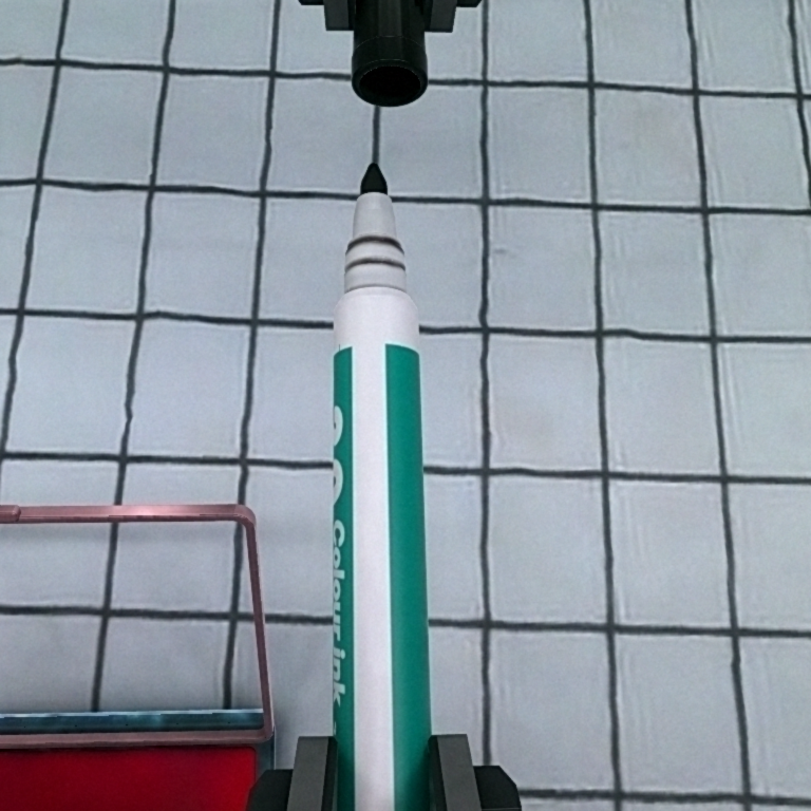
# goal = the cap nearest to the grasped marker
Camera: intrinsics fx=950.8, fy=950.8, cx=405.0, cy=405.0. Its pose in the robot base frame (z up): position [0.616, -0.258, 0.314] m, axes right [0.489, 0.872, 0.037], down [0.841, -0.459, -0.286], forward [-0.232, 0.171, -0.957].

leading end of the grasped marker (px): (373, 164)
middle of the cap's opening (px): (389, 85)
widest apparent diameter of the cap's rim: 61 px
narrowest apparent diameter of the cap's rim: 38 px
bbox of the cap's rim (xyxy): [359, 66, 420, 104]
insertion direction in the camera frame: [-0.02, -0.95, 0.30]
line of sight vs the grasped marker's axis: 59.4°
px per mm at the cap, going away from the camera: 3.0
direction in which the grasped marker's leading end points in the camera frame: [-0.02, -0.96, 0.28]
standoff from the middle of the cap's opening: 21 mm
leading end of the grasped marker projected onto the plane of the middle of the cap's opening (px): (372, 74)
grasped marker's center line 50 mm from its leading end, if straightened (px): (376, 403)
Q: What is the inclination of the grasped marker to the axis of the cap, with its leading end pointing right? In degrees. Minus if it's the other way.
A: -0.2
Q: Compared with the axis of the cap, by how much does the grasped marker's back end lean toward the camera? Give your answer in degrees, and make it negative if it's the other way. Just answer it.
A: -1.0
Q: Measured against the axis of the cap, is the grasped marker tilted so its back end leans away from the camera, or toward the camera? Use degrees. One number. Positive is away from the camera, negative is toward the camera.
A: 1.0
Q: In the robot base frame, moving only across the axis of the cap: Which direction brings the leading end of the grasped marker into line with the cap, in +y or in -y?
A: +y
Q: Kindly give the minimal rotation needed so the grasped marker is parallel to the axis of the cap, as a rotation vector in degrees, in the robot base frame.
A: [0, -1, 0]
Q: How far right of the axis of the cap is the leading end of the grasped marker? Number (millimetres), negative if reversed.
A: -4
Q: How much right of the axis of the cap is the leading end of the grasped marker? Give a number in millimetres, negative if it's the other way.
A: -4
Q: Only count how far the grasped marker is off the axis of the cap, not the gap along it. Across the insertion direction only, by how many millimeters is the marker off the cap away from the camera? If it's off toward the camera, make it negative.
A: -4 mm
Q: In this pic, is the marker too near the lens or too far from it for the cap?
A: Too near
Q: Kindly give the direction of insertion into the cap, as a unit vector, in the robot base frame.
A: [-0.88, 0.47, -0.01]
